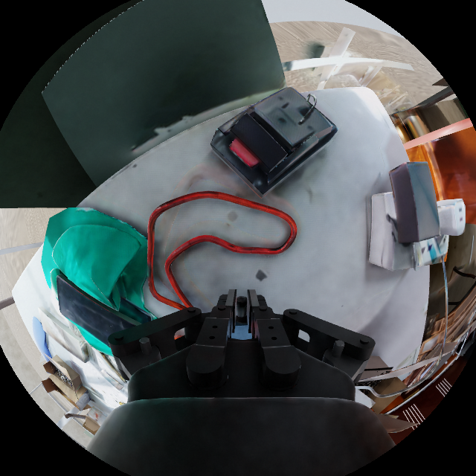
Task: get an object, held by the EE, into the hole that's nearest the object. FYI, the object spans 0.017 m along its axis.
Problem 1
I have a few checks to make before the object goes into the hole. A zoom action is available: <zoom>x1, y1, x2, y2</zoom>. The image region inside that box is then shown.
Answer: <zoom>200, 250, 300, 350</zoom>
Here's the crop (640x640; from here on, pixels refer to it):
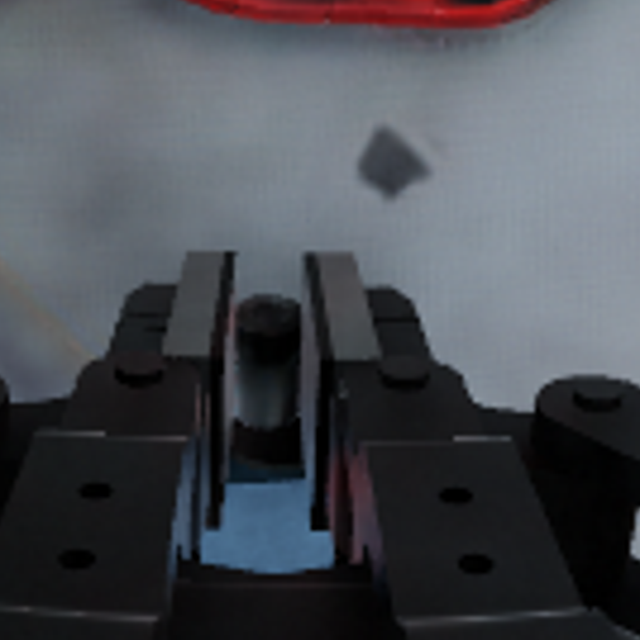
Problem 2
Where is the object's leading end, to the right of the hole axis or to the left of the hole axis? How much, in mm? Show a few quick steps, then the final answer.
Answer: Leading end at (265, 413), hole at (279, 438)
Gap along the axis ≈ 2.6 mm
Pushed straight in, it lands at (265, 429)
Its miss has a component of 14.8 px to the left
Scale that way ≈ 7.15 px/mm
Offset = 14.8 / 7.15 = 2.1 mm
Answer: Left, 2.1 mm
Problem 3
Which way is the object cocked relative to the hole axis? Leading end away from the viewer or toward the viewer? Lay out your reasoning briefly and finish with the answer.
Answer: Leading end at (265, 413)
10 mm back along its center line: (267, 357)
If it were straight, that would be at (267, 352)
The difference has a component of 4.0 px toward the viewer
At about 3.31 px/mm, that's 4.0 / 3.31 = 1.2 mm
Its tail end leans asin(1.2 / 10) = 7° that way, so its leading end points away from the viewer
Answer: Away
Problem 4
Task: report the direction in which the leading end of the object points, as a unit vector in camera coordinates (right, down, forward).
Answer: [-0.02, 0.97, 0.23]
